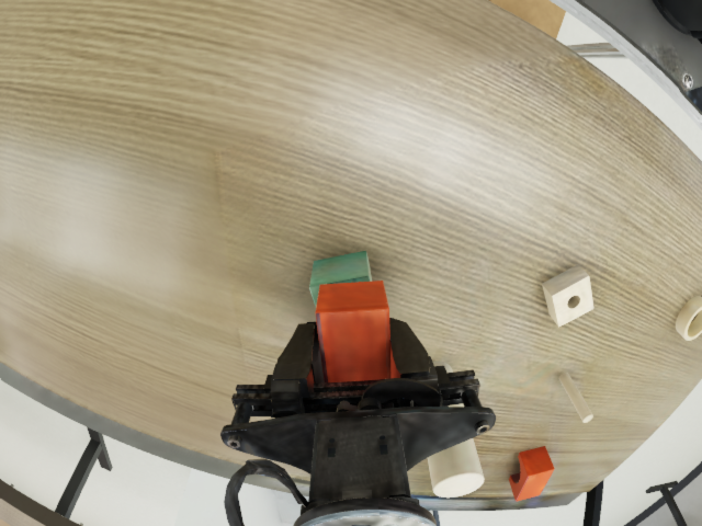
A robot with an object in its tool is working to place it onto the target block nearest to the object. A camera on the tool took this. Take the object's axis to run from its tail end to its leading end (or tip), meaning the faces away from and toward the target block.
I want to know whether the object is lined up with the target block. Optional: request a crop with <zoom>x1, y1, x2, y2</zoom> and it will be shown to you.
<zoom>240, 280, 440, 480</zoom>
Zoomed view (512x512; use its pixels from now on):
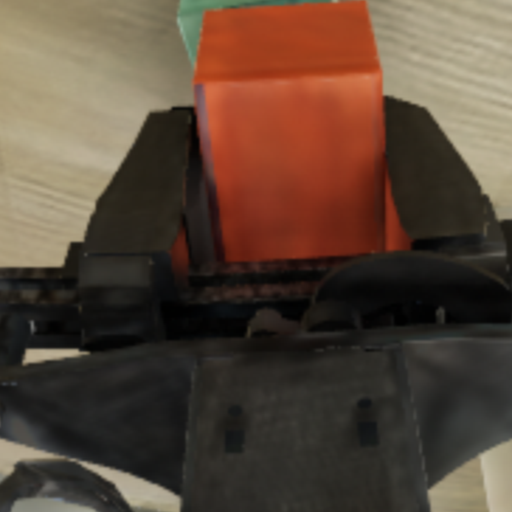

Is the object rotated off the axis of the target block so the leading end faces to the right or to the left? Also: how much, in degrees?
0°

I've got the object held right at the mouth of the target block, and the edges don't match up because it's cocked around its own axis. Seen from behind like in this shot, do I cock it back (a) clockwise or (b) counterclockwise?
b

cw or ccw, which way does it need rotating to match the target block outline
ccw

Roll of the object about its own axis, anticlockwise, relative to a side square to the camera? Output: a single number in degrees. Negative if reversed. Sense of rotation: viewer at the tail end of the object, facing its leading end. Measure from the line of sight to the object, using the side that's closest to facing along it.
+2

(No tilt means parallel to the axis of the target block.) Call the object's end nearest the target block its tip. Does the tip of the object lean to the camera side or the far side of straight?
It leans to the far side, by 9°.

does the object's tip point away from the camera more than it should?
yes
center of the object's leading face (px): [295, 141]
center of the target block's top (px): [286, 124]
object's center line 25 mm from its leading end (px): [298, 211]
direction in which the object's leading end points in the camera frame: [-0.01, -0.32, 0.95]
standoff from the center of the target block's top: 6 mm
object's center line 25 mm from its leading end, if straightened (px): [297, 227]
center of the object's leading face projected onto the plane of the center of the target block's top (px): [295, 122]
